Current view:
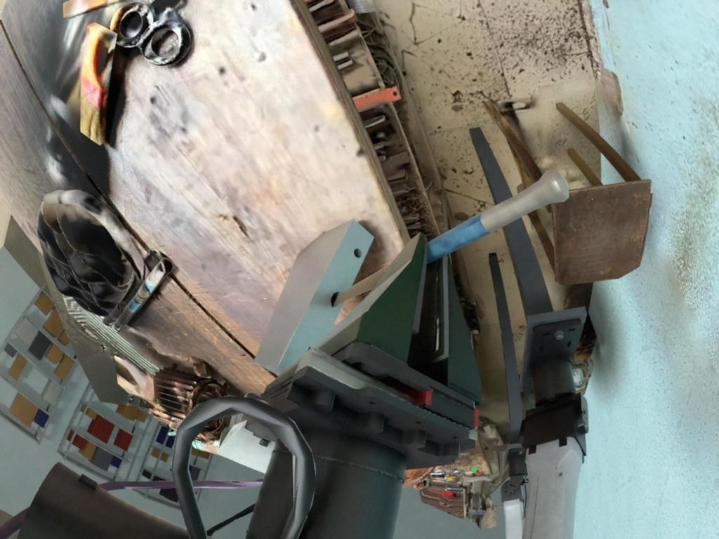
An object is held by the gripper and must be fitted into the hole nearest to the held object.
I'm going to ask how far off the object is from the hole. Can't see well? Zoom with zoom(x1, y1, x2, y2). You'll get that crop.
zoom(290, 250, 390, 350)
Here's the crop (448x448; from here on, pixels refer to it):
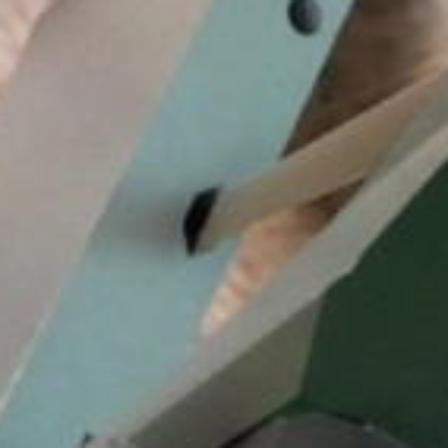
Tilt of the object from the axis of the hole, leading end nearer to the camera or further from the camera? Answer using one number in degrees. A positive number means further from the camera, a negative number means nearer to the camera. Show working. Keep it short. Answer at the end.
Leading end at x=207, y=223
50 mm back along its center line: x=355, y=149
If it were straight, that would be at x=392, y=190
The difference has a component of 25.4 px nearer to the camera
At about 5.05 px/mm, that's 25.4 / 5.05 = 5.0 mm
Its tail end leans asin(5.0 / 50) = 6° that way, so its leading end points further from the camera
Final answer: 6
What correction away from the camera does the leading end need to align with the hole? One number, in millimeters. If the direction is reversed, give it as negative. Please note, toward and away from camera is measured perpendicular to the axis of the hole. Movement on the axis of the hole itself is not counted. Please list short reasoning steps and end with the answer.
Leading end at x=207, y=223, hole at x=205, y=220
Gap along the axis ≈ 3.2 mm
Pushed straight in, it lands at x=197, y=225
Its miss has a component of 8.5 px nearer to the camera
Scale that way ≈ 4.61 px/mm
Offset = 8.5 / 4.61 = 1.8 mm
Final answer: 1.8
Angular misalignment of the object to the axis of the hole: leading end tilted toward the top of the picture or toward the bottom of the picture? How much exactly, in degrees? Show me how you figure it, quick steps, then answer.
Leading end at x=207, y=223
50 mm back along its center line: x=355, y=149
If it were straight, that would be at x=392, y=190
The difference has a component of 46.8 px toward the top of the picture
At about 6.64 px/mm, that's 46.8 / 6.64 = 7.0 mm
Its tail end leans asin(7.0 / 50) = 8° that way, so its leading end points toward the bottom of the picture
Final answer: 8° down
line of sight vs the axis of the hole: 34°
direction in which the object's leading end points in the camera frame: [-0.50, 0.30, 0.81]
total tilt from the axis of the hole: 10°
